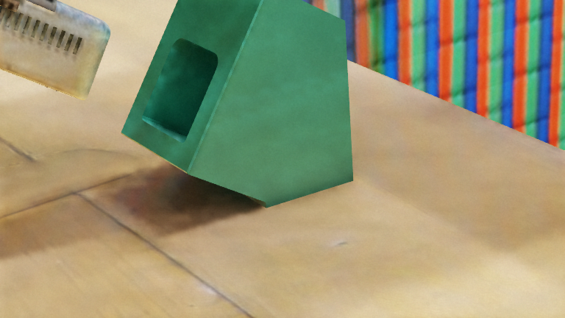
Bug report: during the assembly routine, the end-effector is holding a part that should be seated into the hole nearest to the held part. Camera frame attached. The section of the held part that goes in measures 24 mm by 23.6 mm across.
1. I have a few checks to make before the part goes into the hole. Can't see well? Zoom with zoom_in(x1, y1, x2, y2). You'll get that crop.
zoom_in(0, 0, 310, 310)
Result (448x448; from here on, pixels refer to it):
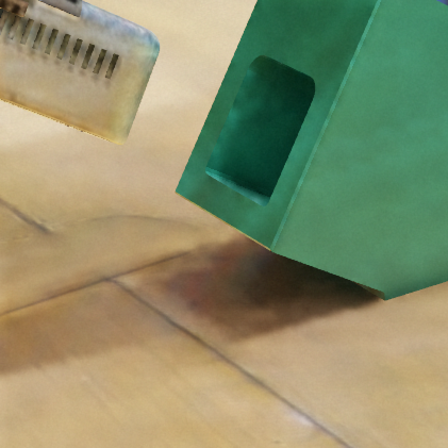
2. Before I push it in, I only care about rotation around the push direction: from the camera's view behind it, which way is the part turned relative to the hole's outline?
Counterclockwise
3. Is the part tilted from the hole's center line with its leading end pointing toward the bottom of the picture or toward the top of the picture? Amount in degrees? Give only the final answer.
0°
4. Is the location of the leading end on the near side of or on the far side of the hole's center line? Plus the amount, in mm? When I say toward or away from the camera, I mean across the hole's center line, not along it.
Near side, 0.8 mm
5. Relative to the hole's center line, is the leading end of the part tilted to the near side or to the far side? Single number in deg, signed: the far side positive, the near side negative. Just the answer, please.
1
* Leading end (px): (136, 91)
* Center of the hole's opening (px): (260, 128)
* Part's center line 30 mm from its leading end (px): (13, 41)
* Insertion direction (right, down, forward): [0.75, 0.29, 0.60]
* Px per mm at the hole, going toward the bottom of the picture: 4.7
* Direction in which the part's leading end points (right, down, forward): [0.74, 0.29, 0.61]
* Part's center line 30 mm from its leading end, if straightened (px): (12, 42)
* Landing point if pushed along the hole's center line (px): (258, 139)
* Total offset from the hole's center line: 2.6 mm
